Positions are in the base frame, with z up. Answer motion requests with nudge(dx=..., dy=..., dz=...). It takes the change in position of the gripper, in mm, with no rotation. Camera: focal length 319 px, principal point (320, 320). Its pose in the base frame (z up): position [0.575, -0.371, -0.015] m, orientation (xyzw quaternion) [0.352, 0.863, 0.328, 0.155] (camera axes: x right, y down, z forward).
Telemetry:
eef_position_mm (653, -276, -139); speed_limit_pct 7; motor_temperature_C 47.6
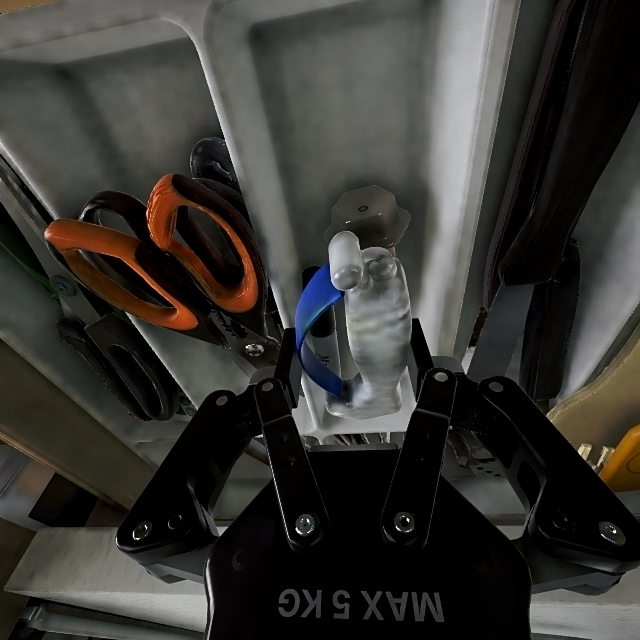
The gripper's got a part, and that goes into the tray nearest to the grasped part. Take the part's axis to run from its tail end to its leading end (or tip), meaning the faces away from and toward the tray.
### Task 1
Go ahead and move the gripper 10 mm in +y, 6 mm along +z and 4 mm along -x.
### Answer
nudge(dx=-4, dy=10, dz=6)
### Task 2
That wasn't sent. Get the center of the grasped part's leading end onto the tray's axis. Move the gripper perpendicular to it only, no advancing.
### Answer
nudge(dx=-9, dy=2, dz=0)
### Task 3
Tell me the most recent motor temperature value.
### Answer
47.6 C
